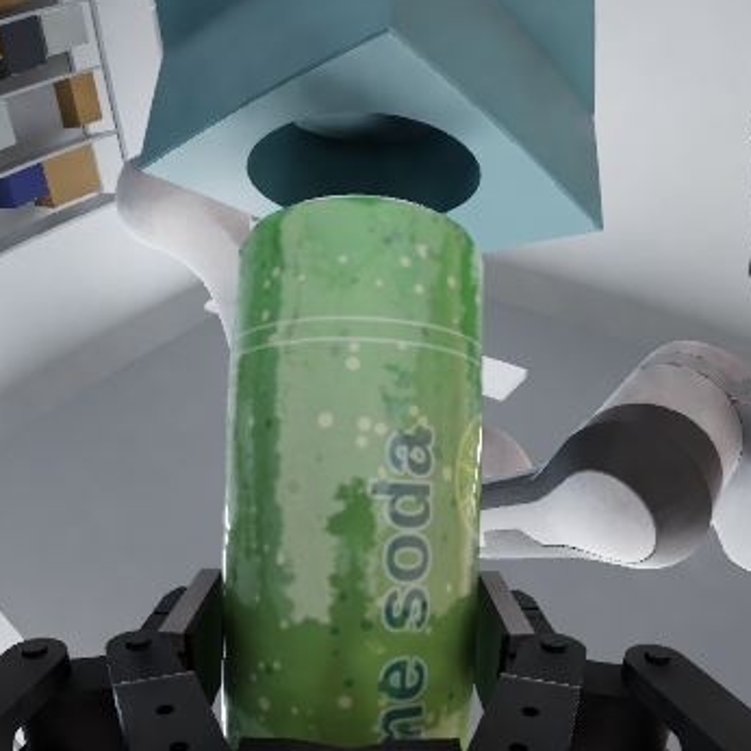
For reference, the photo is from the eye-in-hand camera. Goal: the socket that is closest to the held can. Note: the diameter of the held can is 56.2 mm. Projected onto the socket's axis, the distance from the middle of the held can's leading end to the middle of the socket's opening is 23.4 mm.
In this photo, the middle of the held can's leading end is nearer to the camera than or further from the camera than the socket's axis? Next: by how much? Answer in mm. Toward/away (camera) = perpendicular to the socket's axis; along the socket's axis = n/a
Nearer, 11 mm

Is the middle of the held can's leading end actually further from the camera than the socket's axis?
No

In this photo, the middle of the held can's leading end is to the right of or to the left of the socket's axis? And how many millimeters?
0 mm
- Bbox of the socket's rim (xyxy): [247, 112, 480, 224]
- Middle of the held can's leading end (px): x=361, y=238

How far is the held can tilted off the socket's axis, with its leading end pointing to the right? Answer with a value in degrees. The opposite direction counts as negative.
-0.8
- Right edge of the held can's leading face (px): x=466, y=244

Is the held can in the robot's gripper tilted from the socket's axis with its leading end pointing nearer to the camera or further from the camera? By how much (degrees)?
Nearer, 0.3°
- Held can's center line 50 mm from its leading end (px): x=353, y=449
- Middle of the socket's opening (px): x=363, y=176
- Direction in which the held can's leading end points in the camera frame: [0.03, -1.00, 0.00]
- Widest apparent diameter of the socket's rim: 234 px
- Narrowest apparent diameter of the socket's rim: 112 px
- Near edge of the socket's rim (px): x=367, y=112
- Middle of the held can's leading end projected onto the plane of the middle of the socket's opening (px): x=365, y=154
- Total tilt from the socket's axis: 0.9°
